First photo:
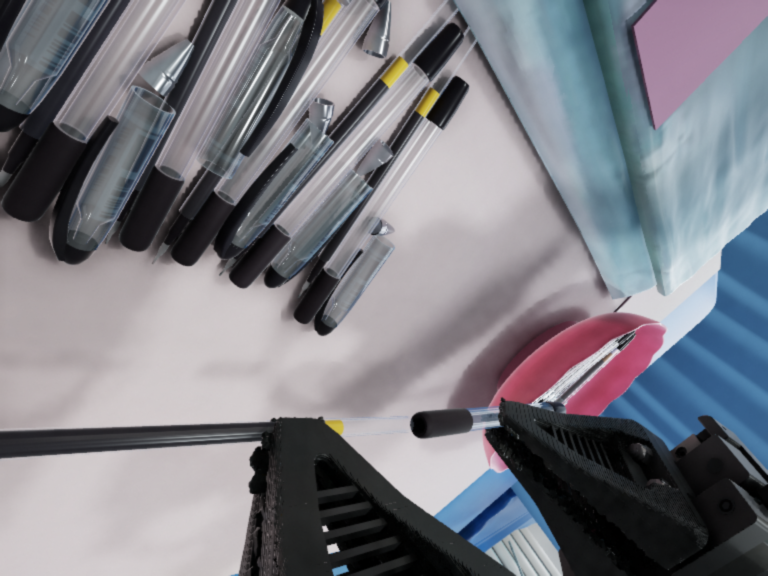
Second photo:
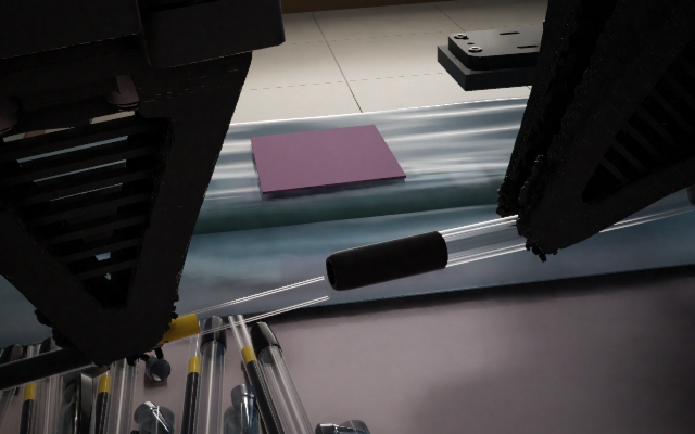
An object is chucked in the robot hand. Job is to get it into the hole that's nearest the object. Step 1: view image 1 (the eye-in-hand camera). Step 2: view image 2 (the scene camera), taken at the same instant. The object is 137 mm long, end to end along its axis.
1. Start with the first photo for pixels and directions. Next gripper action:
Move the object 0.6 mm toward the bottom of the picture and 2.9 mm toward the viewer. Then guide it straight in.
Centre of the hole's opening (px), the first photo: (418, 425)
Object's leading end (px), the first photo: (408, 424)
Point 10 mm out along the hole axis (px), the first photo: (398, 426)
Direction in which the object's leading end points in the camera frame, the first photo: [0.73, 0.18, 0.66]
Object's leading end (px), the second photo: (326, 287)
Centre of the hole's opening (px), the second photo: (331, 273)
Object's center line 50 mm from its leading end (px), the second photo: (113, 346)
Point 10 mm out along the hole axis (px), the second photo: (291, 284)
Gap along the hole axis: 2.4 mm
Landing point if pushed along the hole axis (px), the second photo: (335, 285)
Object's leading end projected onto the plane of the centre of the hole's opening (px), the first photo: (412, 423)
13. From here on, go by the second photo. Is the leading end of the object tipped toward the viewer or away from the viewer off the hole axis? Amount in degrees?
0°
